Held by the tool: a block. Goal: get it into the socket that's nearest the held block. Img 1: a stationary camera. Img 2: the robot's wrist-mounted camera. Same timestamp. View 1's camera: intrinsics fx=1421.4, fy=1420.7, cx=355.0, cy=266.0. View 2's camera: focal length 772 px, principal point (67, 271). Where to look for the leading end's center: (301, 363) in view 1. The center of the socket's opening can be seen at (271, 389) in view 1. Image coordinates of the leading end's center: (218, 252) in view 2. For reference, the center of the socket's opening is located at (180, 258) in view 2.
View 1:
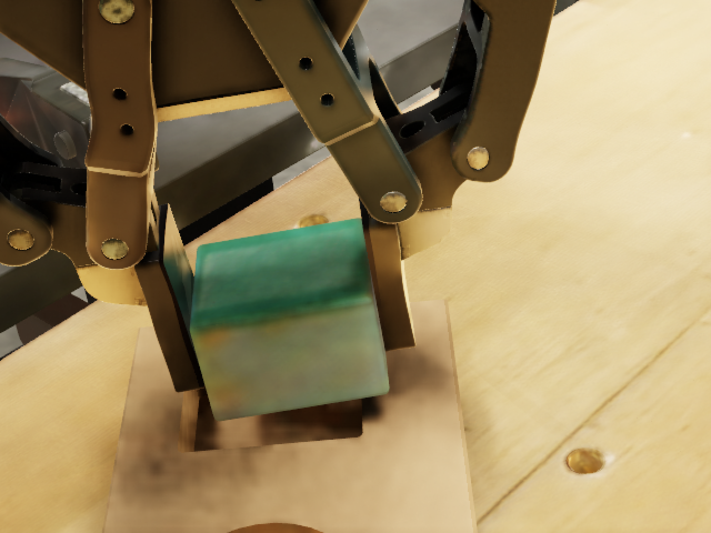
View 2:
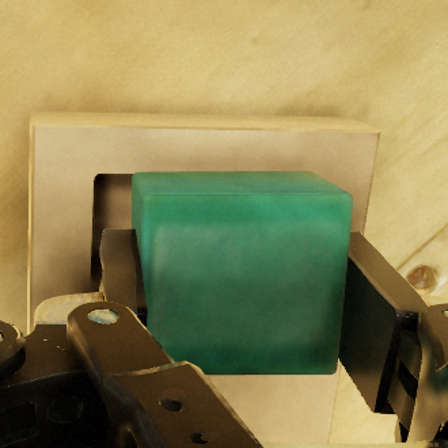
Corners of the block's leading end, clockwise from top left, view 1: (220, 333), (380, 306), (390, 396), (213, 425)
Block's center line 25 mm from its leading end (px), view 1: (280, 272)
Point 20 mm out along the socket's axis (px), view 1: (259, 320)
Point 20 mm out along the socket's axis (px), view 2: (200, 289)
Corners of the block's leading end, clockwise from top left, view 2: (131, 170), (313, 169), (299, 329), (128, 330)
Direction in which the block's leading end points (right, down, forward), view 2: [-0.01, -0.28, 0.96]
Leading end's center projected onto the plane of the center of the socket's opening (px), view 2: (213, 246)
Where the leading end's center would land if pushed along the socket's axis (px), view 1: (303, 378)

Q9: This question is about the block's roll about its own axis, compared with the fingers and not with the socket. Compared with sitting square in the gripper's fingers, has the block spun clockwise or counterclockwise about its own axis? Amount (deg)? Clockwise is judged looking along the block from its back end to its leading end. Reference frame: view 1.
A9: Counterclockwise, 0.1°

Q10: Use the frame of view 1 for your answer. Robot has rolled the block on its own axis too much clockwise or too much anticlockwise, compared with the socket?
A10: anticlockwise

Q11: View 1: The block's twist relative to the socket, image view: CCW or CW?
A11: CCW

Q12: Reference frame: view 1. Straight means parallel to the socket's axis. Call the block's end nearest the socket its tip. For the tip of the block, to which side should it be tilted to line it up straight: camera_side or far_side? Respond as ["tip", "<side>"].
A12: ["tip", "far_side"]

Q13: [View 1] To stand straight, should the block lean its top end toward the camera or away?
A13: toward

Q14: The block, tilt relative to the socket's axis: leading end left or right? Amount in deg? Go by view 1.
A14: Right, 3.5°
